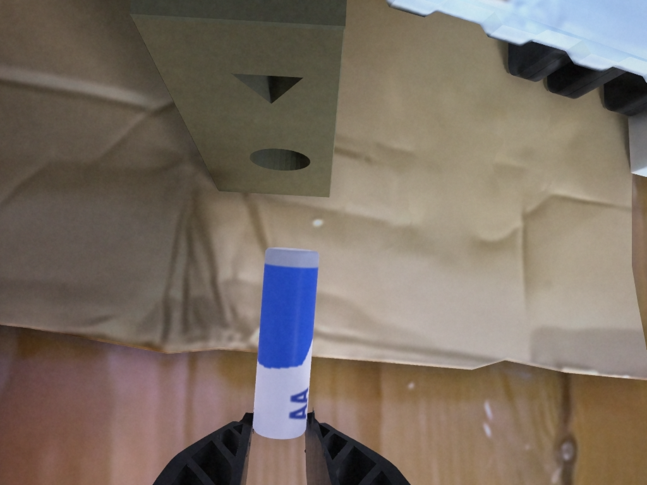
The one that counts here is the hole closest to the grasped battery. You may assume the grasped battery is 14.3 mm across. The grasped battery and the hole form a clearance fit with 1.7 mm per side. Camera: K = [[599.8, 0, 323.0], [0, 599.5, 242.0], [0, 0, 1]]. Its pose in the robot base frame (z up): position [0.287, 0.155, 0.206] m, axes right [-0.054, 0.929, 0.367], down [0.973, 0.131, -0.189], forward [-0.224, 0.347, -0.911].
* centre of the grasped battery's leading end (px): (292, 249)
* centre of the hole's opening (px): (280, 160)
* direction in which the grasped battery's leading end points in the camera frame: [0.08, -1.00, -0.03]
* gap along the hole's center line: 28.7 mm
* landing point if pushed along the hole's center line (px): (299, 148)
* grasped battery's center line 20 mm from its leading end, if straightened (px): (287, 324)

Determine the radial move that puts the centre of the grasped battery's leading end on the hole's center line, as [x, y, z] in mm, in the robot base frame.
[0.0, -2.0, -11.7]

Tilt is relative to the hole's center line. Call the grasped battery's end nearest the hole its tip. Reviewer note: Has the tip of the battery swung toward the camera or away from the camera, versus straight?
The tip has swung 15° toward the camera.

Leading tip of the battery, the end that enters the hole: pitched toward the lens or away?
Toward the lens

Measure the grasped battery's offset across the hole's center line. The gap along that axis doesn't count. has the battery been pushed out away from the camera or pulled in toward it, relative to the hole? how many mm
pulled in toward the camera, 10.6 mm

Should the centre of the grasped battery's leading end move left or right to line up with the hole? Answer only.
left

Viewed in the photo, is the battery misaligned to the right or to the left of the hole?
Right

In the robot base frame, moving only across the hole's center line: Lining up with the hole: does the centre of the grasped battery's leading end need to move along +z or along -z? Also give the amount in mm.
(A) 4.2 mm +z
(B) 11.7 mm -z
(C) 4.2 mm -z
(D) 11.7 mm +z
B

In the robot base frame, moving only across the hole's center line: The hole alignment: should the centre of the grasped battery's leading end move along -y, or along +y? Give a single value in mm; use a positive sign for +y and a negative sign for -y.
-2.0

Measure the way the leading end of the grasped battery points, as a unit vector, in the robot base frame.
[-0.97, -0.07, 0.24]
